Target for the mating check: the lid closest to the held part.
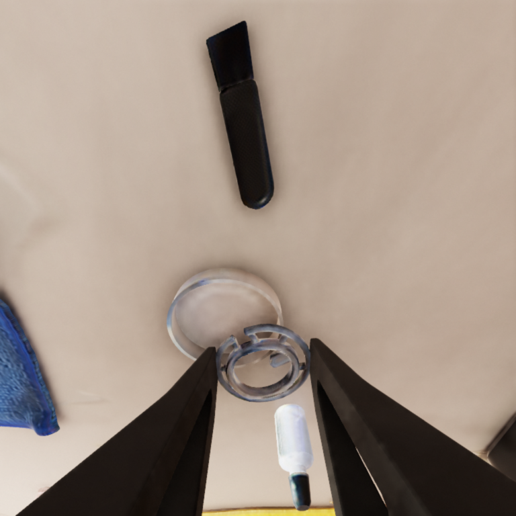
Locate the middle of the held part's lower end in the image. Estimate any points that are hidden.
(261, 362)
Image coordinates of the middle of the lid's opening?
(225, 328)
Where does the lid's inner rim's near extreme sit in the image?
(226, 282)
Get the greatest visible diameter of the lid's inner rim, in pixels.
109
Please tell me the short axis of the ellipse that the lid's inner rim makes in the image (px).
82
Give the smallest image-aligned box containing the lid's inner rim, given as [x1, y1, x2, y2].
[171, 282, 279, 366]
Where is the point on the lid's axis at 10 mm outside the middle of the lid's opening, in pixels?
(223, 346)
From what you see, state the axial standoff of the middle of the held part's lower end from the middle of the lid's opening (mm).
8.6
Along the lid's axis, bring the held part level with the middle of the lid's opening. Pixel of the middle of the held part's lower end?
(260, 346)
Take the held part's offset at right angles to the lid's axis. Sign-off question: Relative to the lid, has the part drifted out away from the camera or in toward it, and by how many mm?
Out away from the camera, 9.5 mm
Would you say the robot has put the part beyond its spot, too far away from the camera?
Yes
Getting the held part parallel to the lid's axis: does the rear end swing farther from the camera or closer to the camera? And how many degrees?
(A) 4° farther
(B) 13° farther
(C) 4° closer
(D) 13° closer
A
